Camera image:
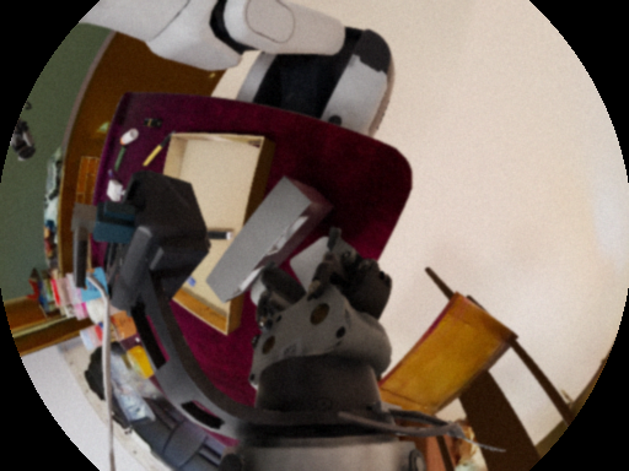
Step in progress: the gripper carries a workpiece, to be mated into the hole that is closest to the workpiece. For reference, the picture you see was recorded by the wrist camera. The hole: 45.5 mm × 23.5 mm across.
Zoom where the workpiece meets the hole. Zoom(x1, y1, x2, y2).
zoom(230, 180, 360, 310)
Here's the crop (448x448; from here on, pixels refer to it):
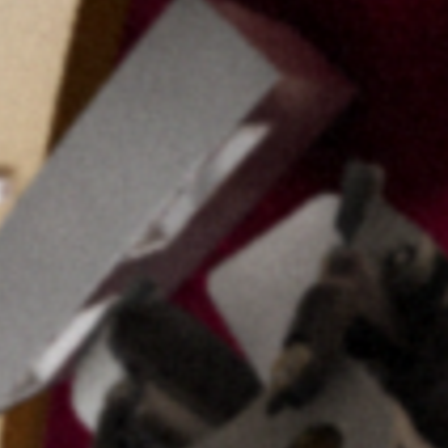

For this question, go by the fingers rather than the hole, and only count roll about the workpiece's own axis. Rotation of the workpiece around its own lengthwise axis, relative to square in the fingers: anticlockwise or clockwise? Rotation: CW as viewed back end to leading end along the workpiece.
Clockwise
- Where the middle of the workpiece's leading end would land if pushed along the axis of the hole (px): [211, 174]
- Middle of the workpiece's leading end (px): [275, 240]

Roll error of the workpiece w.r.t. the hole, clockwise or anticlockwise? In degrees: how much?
Clockwise, 16 degrees
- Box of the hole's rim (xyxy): [133, 134, 262, 251]
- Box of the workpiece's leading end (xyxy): [203, 188, 340, 286]

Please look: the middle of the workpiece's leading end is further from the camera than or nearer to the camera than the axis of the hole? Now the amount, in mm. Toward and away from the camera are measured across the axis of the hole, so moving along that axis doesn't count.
Hard to tell from this view: probably between 10.0 mm nearer and 13.0 mm further. A closer look or another angle would help.
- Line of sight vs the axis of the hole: 77 degrees
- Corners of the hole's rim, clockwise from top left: [234, 135], [262, 134], [168, 239], [133, 251]

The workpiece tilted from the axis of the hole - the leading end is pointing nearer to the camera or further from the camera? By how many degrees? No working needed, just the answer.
Further, 10 degrees
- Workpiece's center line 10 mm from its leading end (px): [294, 269]
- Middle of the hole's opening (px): [198, 191]

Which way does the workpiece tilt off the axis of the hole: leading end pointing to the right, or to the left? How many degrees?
Right, 10 degrees

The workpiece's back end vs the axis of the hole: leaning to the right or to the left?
Left
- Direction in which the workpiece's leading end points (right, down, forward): [-0.53, -0.78, 0.33]
